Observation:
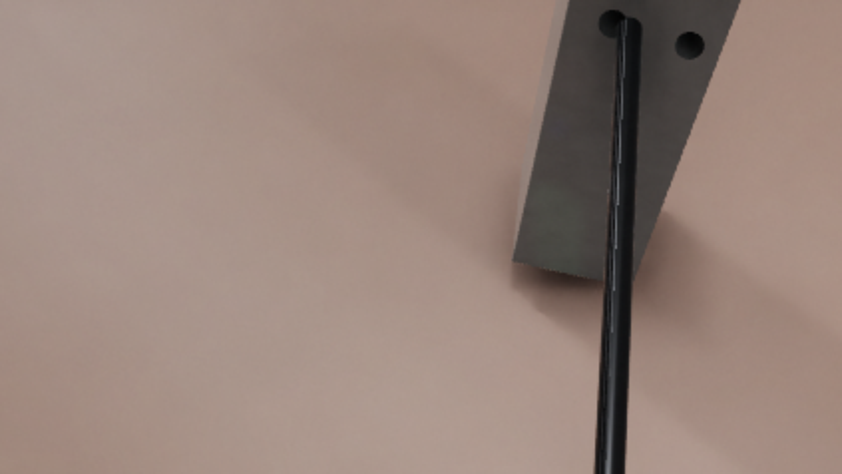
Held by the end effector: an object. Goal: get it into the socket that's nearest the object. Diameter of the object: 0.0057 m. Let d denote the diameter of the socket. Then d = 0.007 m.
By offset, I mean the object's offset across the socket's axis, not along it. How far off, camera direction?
3 mm too close to the camera.
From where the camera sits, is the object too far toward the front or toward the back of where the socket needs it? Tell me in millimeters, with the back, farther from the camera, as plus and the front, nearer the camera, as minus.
-3 mm
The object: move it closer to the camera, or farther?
Farther
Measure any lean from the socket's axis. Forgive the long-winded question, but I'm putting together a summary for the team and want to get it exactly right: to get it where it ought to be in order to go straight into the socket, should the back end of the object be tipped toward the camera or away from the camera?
Toward
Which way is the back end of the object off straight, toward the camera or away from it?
Away from the camera, by 4°.
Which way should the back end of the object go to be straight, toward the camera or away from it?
Toward the camera, by 4°.
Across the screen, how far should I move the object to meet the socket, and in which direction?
4 mm to the left
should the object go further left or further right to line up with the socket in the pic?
further left
